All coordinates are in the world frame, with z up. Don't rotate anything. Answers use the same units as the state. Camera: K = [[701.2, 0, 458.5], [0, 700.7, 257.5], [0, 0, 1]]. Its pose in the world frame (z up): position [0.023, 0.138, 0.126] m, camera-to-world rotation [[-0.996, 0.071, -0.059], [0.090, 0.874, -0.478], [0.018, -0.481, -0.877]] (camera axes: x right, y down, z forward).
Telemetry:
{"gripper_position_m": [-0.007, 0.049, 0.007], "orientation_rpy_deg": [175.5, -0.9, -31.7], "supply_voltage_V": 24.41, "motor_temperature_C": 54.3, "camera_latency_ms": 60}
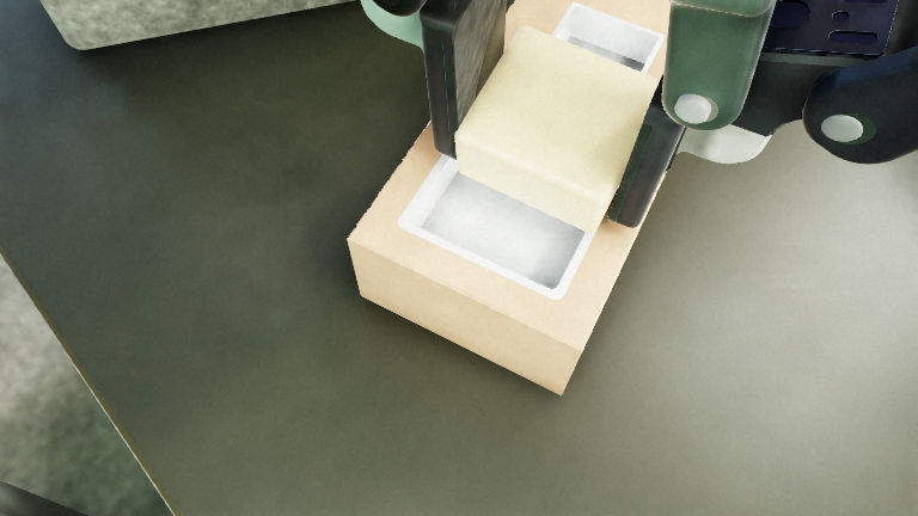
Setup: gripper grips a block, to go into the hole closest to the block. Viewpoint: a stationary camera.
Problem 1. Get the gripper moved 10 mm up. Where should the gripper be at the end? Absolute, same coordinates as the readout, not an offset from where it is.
[-0.007, 0.049, 0.017]
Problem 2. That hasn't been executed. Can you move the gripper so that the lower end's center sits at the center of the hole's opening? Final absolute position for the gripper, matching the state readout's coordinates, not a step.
[0.003, 0.059, 0.004]
